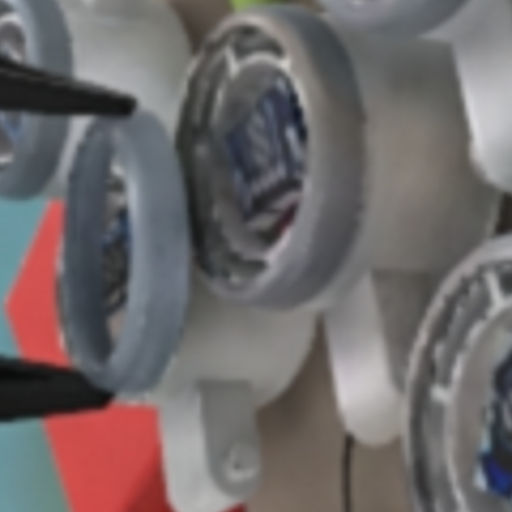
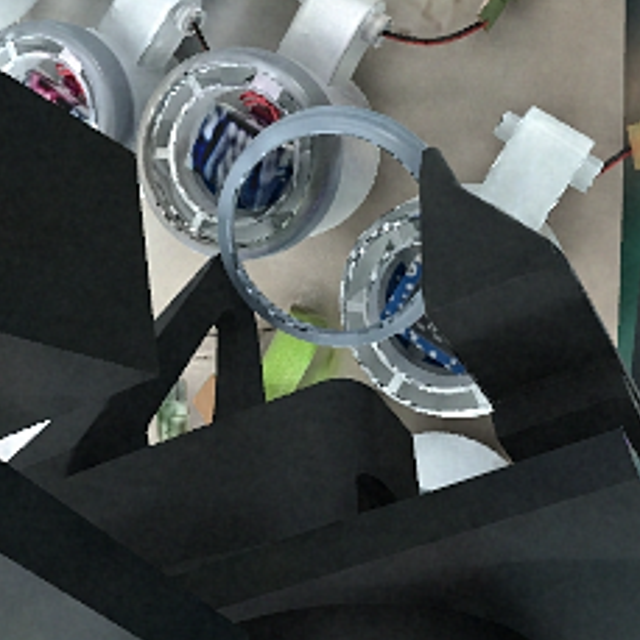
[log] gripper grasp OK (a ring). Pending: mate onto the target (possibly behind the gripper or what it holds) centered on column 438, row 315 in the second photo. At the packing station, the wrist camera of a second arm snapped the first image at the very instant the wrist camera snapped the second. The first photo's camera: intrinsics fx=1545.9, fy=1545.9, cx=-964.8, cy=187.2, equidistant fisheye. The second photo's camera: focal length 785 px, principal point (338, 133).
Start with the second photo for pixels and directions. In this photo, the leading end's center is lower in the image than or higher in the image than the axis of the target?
Higher
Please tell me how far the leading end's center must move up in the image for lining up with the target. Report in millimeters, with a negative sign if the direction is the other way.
-23.4
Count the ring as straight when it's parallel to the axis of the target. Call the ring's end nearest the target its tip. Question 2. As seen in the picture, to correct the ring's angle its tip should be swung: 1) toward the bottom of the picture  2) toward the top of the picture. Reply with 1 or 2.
1
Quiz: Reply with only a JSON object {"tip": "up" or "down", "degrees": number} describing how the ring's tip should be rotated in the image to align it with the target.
{"tip": "down", "degrees": 7}
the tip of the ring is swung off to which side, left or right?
left
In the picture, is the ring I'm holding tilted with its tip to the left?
Yes
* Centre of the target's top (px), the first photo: (101, 279)
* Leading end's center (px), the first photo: (142, 251)
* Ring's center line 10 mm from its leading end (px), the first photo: (100, 251)
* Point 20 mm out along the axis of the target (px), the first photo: (30, 275)
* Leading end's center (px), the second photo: (338, 223)
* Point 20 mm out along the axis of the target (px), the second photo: (419, 337)
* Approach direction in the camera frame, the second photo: [0.33, -0.03, 0.94]
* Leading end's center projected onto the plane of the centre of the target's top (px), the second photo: (349, 218)
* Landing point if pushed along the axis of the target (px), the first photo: (172, 252)
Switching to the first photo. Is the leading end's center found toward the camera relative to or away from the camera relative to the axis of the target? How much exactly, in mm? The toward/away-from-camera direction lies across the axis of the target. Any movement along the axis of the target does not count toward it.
32.6 mm toward
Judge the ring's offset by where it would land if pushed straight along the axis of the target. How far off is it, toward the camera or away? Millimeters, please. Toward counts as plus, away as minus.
+32.6 mm
